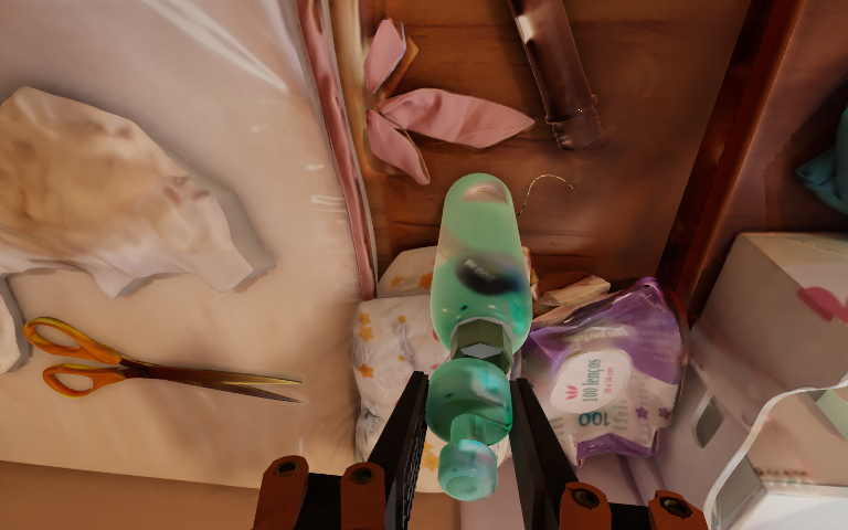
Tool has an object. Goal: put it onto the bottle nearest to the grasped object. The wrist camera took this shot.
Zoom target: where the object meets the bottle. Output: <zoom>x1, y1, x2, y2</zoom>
<zoom>390, 270, 650, 530</zoom>
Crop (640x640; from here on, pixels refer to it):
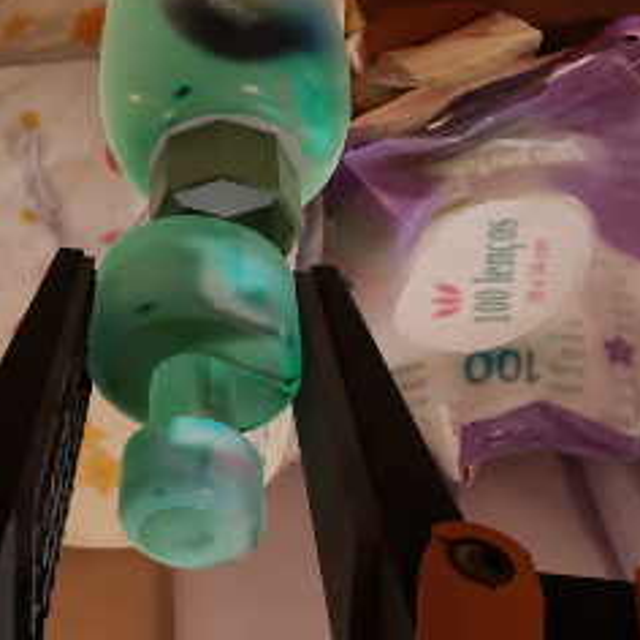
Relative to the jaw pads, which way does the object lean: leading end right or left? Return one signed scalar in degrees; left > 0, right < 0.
0
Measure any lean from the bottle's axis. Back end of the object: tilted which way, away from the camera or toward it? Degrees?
Toward the camera, 4°
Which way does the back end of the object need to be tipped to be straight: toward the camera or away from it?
The back end needs to be tipped away from the camera.
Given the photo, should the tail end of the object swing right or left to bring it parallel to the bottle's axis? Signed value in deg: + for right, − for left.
0
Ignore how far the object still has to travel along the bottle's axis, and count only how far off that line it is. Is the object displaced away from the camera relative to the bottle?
No
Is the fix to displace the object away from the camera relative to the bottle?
Yes
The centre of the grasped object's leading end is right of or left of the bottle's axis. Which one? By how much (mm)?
left, 5.4 mm
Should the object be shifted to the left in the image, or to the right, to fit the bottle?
It should be shifted to the right.
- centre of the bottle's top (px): (225, 229)
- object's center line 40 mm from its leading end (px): (190, 521)
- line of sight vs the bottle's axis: 49°
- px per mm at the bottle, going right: 5.5
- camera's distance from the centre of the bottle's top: 17.8 cm
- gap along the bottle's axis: 14.2 mm
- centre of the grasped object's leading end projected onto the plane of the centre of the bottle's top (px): (195, 222)
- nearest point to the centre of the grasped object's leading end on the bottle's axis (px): (226, 294)
